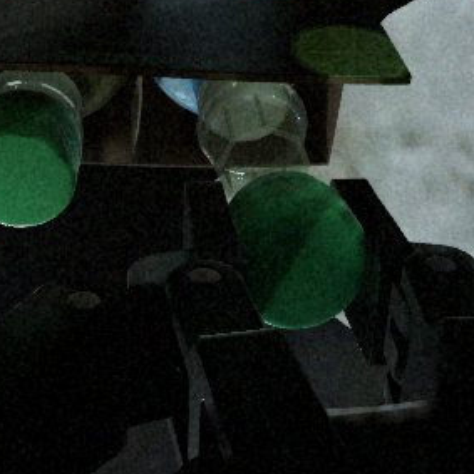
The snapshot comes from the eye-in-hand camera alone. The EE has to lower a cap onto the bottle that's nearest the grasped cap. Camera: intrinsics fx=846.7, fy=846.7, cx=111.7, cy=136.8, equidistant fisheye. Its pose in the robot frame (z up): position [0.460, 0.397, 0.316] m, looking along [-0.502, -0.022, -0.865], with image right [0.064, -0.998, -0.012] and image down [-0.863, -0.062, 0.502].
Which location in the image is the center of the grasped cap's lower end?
[282, 232]

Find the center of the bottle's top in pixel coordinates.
[263, 167]

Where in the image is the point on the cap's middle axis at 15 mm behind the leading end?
[298, 259]

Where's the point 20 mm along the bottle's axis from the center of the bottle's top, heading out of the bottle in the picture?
[277, 222]

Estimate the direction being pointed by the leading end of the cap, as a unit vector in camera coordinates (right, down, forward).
[0.00, -0.22, 0.98]

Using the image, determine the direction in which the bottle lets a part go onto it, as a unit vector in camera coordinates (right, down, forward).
[0.01, -0.50, 0.86]

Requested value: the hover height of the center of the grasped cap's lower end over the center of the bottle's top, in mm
21.2 mm

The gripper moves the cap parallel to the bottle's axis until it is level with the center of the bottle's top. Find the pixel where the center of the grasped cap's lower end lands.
[267, 173]

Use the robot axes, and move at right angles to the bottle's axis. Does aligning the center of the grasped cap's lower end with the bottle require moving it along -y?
No

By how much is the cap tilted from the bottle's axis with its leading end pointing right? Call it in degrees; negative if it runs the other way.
-6

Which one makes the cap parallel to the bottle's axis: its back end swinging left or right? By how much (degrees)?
Left, 6°

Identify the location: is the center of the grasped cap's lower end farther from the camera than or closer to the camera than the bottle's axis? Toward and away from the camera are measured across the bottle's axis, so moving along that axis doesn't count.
Farther

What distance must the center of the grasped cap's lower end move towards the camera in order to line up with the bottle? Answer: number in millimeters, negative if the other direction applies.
1.8

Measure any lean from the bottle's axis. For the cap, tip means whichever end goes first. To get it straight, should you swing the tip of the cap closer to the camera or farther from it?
closer

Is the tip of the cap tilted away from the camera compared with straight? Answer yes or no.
yes

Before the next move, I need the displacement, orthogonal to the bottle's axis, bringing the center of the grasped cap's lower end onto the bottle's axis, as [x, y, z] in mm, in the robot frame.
[1.4, 1.2, 0.0]

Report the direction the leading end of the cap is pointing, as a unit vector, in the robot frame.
[-0.30, -0.01, -0.95]
